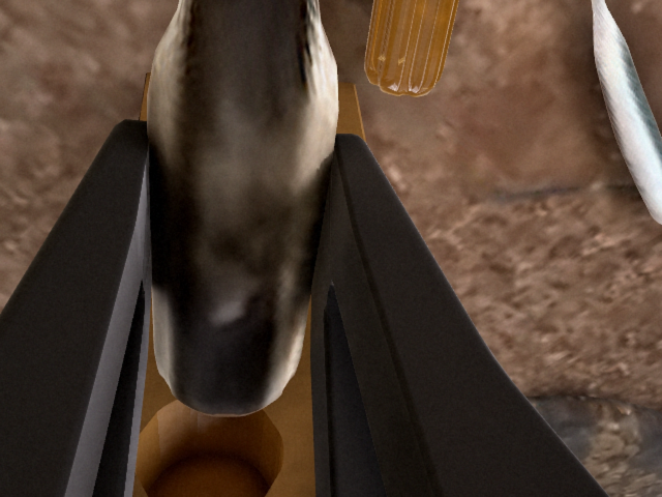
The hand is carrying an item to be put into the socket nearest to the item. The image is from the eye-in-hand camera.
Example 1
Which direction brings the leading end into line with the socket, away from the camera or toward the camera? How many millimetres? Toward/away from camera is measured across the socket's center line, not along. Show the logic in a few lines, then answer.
Leading end at (227, 375), socket at (209, 451)
Gap along the axis ≈ 17.3 mm
Pushed straight in, it lands at (225, 448)
Its miss has a component of 3.0 px away from the camera
Scale that way ≈ 6.1 px/mm
Offset = 3.0 / 6.1 = 0.5 mm
=> 0.5 mm toward

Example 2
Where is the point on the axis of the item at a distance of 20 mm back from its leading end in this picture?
(232, 265)

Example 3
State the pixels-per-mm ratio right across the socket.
7.1

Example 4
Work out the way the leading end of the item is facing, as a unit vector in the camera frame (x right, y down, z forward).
[-0.12, 0.72, 0.68]

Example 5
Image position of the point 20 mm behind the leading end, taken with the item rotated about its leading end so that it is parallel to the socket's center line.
(230, 265)
